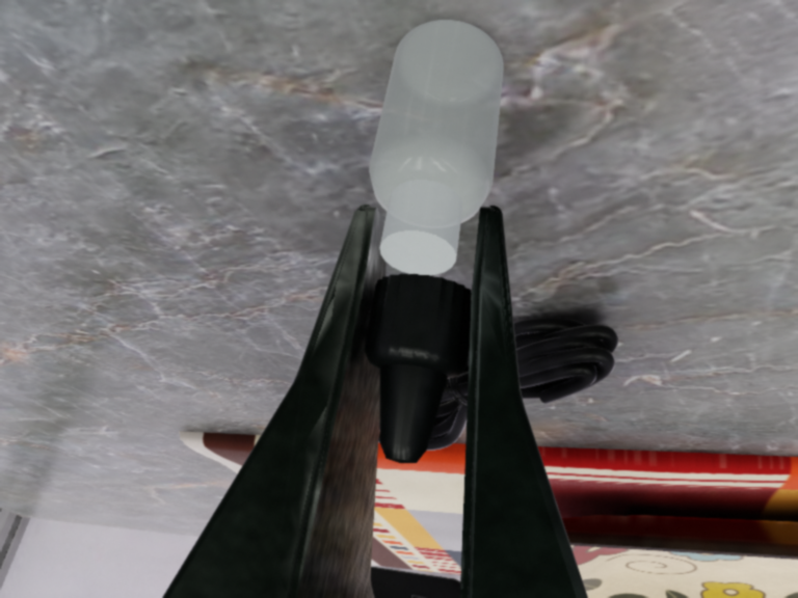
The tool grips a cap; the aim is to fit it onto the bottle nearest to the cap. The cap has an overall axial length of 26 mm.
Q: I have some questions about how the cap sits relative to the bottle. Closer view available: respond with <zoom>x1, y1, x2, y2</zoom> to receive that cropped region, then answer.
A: <zoom>260, 120, 590, 450</zoom>
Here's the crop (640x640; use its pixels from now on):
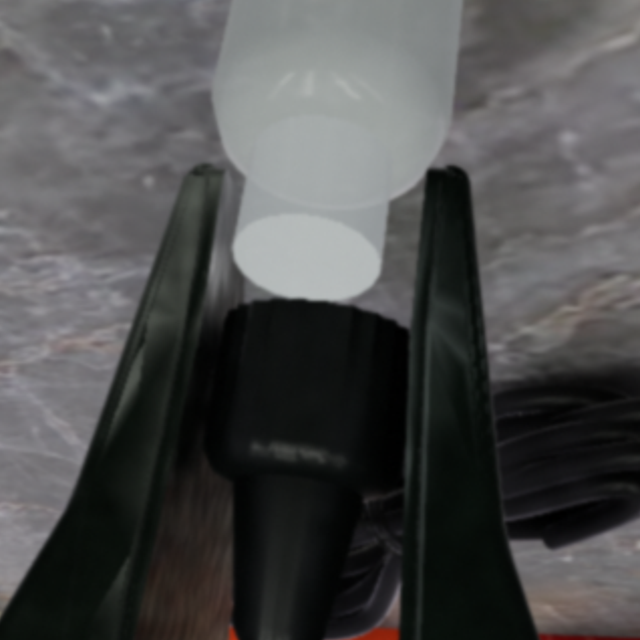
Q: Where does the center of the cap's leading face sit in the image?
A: (320, 331)
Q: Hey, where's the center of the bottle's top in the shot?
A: (306, 260)
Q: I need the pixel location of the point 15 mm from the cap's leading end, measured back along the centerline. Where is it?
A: (294, 519)
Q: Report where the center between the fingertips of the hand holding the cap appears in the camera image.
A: (344, 236)
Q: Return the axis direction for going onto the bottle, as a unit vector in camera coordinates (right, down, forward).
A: [0.14, -0.85, 0.51]
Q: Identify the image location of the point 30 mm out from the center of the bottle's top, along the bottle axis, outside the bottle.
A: (247, 628)
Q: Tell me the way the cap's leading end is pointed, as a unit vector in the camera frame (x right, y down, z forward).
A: [0.14, -0.95, 0.29]
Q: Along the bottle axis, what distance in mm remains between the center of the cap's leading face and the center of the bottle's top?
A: 4.1 mm
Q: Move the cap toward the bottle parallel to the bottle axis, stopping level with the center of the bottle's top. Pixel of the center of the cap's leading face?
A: (326, 288)
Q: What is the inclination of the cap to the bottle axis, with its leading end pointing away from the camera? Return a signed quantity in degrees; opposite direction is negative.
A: -14
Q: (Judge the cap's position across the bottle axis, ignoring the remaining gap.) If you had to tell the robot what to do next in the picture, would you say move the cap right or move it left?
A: I'd say move it left.
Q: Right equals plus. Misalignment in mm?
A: 1.9 mm
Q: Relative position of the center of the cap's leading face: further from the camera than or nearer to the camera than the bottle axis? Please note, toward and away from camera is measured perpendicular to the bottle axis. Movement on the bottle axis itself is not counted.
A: Further
